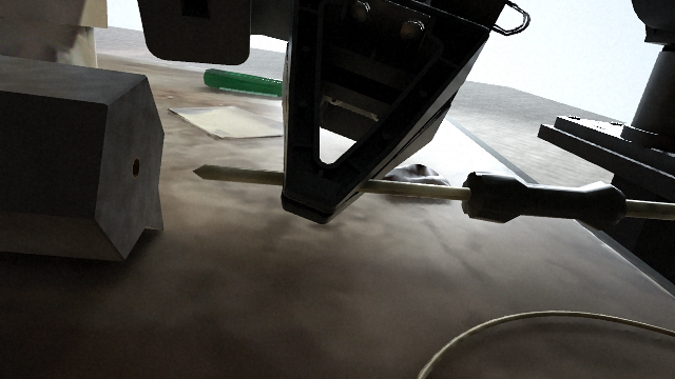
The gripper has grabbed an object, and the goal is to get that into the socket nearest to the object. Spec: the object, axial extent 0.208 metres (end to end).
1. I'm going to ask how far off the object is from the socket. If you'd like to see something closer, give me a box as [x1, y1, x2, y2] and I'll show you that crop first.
[90, 30, 320, 260]
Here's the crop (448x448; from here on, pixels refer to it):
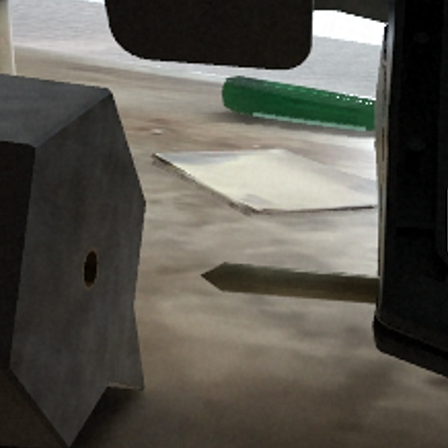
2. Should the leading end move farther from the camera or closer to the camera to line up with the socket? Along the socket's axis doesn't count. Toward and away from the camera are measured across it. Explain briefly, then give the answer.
Leading end at (199,275), socket at (90,268)
Gap along the axis ≈ 12.6 mm
Pushed straight in, it lands at (101,264)
Its miss has a component of 10.5 px farther from the camera
Scale that way ≈ 2.72 px/mm
Offset = 10.5 / 2.72 = 3.9 mm
=> Closer
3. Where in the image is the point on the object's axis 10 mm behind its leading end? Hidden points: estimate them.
(276,281)
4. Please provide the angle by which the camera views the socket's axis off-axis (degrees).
71
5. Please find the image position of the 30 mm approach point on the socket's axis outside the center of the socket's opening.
(328,295)
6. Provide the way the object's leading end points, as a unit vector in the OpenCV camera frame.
[-0.98, -0.08, -0.20]
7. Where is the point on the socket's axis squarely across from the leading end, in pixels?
(192,280)
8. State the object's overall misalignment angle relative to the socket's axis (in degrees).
5
